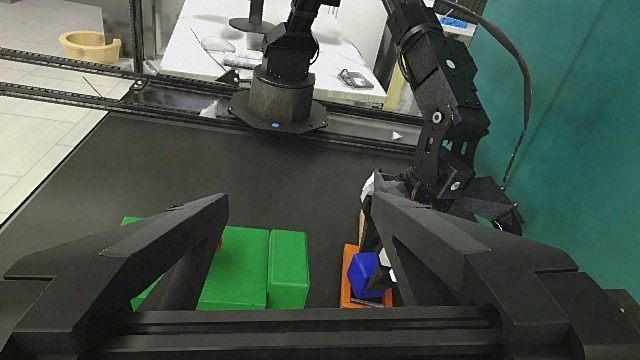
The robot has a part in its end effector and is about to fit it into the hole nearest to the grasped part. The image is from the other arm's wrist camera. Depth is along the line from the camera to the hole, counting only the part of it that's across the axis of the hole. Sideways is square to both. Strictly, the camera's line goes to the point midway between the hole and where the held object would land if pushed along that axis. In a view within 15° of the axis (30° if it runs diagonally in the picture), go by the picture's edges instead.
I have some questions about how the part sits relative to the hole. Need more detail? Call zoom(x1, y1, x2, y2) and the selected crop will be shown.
zoom(310, 240, 410, 340)
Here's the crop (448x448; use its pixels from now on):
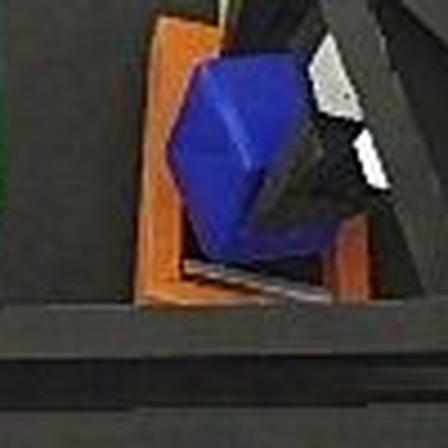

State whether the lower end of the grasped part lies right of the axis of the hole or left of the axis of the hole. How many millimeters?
left, 5.3 mm

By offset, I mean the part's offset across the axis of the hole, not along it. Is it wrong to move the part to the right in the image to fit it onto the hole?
No

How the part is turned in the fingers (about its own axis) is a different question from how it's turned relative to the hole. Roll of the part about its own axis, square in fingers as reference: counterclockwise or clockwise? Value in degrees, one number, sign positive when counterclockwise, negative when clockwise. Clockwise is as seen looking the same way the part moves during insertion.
11

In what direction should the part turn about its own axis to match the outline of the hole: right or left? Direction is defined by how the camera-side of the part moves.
left

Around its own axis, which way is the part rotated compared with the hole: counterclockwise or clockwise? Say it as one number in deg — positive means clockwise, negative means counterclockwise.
-22
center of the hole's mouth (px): [259, 218]
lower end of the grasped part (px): [244, 204]
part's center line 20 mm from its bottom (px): [263, 156]
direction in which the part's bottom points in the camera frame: [-0.21, 0.81, 0.55]
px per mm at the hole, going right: 3.6
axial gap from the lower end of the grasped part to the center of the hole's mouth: 5.2 mm
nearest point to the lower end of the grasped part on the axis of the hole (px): [264, 206]
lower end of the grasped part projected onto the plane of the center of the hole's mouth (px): [239, 217]
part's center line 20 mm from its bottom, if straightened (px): [262, 156]
